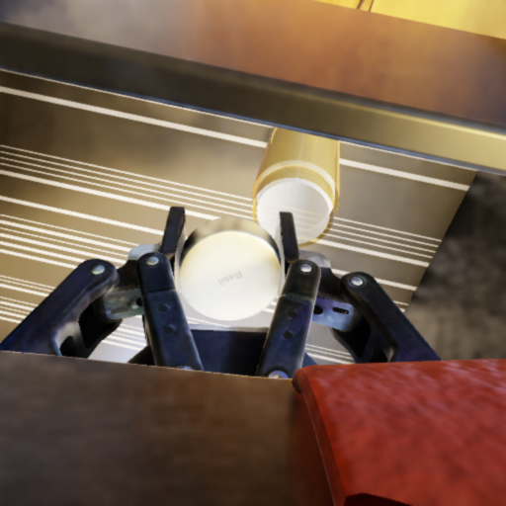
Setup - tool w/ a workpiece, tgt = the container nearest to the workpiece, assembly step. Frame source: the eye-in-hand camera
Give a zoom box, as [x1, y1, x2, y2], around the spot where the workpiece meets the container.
[100, 100, 400, 400]
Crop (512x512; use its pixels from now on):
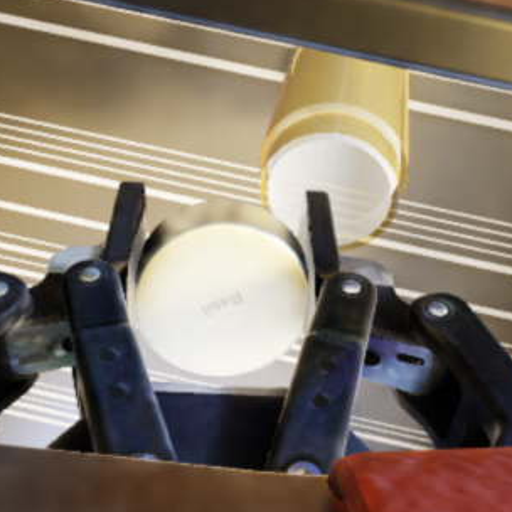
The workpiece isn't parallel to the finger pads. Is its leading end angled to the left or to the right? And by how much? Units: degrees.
1° left
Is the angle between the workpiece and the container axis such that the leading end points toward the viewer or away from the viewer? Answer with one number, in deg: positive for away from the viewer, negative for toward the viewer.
12
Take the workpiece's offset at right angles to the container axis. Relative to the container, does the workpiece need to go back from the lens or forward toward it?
Forward toward the lens, 12.7 mm.
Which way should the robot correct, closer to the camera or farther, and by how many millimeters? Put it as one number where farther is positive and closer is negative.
-12.7 mm
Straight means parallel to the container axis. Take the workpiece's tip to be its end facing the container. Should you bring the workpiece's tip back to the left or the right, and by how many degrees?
The right, 10°
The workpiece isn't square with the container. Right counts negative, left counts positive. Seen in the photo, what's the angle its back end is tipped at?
-10°
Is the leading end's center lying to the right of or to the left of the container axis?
left
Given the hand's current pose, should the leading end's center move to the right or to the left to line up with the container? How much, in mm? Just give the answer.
22.6 mm right
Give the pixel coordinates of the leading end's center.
(222, 278)
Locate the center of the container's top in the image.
(331, 174)
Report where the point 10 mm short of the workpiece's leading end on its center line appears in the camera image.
(222, 297)
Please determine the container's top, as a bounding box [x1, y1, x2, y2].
[260, 108, 404, 233]
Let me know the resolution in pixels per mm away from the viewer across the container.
3.0
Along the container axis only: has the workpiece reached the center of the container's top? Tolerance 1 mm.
no
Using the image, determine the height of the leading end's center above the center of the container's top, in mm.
41.9
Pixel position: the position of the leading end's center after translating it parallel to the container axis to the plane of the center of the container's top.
(249, 192)
